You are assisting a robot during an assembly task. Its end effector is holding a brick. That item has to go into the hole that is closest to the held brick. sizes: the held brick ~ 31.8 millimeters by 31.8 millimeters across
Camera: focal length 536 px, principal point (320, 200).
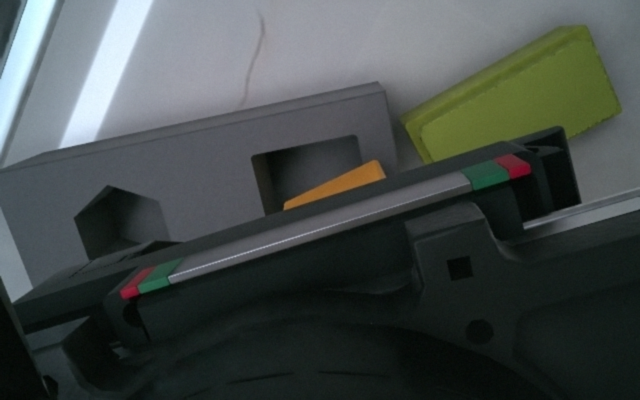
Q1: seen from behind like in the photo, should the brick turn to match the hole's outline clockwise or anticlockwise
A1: clockwise
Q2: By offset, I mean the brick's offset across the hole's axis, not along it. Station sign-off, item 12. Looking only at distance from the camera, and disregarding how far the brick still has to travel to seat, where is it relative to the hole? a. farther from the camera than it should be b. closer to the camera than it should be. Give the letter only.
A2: a
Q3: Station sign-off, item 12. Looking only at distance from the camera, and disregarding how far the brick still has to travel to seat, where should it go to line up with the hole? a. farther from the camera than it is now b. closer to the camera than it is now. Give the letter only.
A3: b
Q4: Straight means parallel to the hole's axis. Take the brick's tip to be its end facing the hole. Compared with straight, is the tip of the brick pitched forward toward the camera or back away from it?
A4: The tip is pitched forward toward the camera.
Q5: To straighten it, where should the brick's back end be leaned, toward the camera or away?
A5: It should be leaned toward the camera.
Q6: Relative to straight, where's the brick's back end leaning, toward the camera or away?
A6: It's leaning away from the camera.
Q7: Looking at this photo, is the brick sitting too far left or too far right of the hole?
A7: It's sitting too far right.
